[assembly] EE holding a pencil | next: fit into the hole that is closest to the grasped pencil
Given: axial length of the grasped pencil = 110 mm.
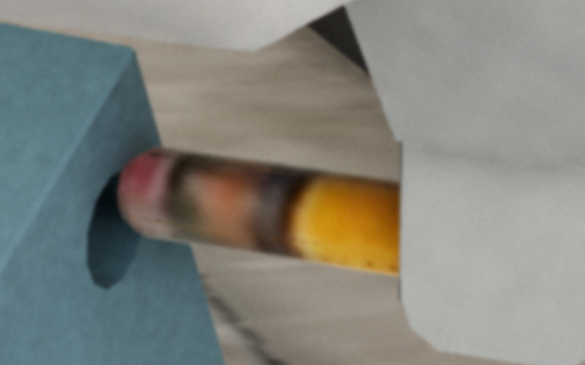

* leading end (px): (132, 188)
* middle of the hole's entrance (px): (115, 229)
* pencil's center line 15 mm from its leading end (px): (281, 210)
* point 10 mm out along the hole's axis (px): (214, 250)
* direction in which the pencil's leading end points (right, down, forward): [-0.88, -0.14, 0.45]
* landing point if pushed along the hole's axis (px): (127, 187)
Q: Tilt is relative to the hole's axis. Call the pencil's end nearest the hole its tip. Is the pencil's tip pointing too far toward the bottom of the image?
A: Yes
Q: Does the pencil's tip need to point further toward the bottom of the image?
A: No
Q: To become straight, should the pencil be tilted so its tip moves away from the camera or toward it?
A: It should be tilted so its tip moves toward the camera.
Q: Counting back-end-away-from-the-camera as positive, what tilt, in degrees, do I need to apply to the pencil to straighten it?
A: 2 degrees
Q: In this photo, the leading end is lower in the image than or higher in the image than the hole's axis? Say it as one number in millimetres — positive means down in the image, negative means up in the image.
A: -3.9
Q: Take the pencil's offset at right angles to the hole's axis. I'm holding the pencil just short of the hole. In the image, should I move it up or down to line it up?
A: down
